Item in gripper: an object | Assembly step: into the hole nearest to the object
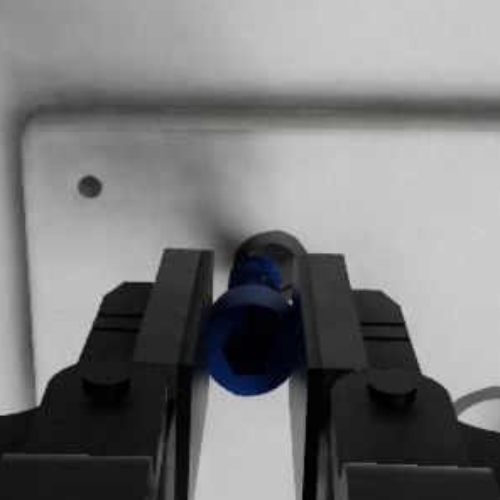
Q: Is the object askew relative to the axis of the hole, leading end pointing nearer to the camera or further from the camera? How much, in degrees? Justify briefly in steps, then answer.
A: If it were straight, the object would be seen about 29° from end-on
It's seen about 19° from end-on
Its back end leans 29 - 19 = 10° nearer to the camera, so its leading end points further from the camera
Answer: further, 10 degrees
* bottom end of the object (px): [255, 279]
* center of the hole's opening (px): [272, 268]
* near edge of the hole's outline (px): [274, 243]
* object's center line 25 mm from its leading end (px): [250, 342]
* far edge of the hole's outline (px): [269, 292]
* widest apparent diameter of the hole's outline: 55 px
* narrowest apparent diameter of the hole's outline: 49 px
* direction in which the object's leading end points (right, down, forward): [0.00, -0.09, 1.00]
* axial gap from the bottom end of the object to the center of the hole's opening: 3.4 mm
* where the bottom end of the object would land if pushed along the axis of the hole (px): [256, 268]
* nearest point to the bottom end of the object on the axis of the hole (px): [271, 278]
